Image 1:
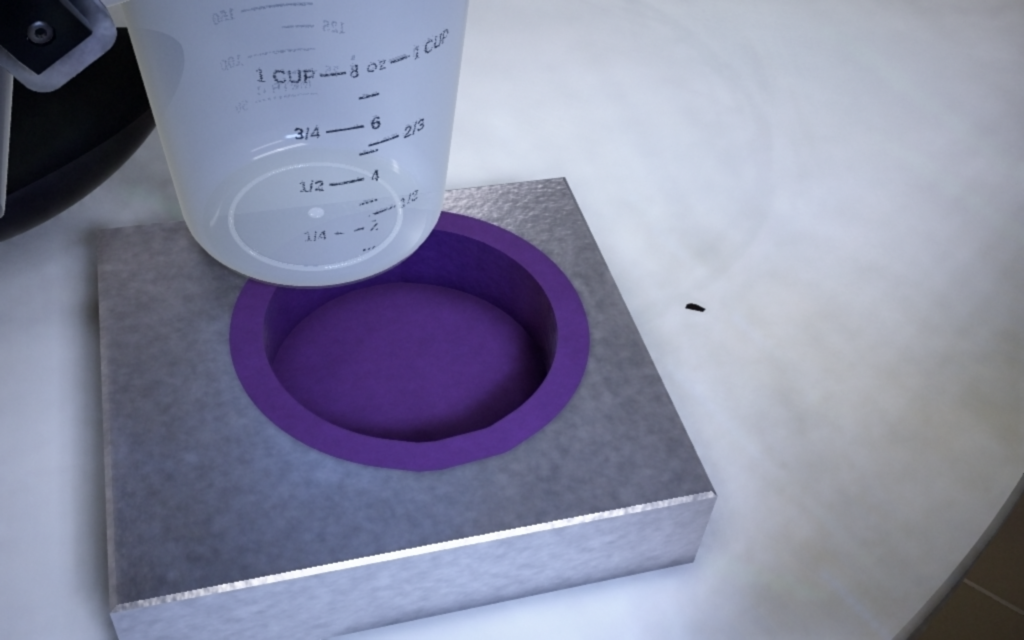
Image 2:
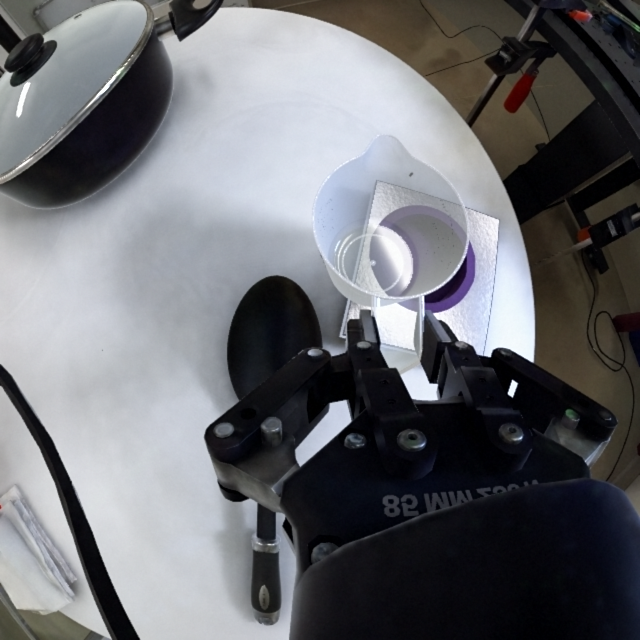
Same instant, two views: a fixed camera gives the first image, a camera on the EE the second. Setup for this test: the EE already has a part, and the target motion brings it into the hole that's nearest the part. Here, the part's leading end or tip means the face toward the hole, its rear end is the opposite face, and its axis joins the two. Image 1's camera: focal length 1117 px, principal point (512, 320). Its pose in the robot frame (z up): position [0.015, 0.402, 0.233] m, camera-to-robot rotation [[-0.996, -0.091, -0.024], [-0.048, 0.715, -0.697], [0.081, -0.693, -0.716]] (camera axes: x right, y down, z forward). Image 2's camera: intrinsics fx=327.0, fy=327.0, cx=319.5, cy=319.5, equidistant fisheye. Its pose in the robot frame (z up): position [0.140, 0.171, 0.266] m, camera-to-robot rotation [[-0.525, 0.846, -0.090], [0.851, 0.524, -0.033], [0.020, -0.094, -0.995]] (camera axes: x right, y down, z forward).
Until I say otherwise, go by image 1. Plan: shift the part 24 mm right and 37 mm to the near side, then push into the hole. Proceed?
No. Tilt the part's rear end 3 degrees to the near side, pivoting on its leading end. Then make that move, and push it straight in.
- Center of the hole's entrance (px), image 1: (411, 324)
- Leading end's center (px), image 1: (316, 215)
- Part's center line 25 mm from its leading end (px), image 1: (310, 138)
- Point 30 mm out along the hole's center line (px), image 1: (413, 235)
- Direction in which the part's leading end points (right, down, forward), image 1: [-0.06, 0.73, 0.69]
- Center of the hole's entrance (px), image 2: (425, 257)
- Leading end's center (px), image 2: (372, 263)
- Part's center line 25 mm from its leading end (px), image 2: (377, 253)
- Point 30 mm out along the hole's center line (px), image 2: (438, 245)
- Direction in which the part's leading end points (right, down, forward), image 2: [0.03, 0.10, 0.99]
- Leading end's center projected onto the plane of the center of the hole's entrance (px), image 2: (371, 264)
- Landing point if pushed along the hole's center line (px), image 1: (317, 227)
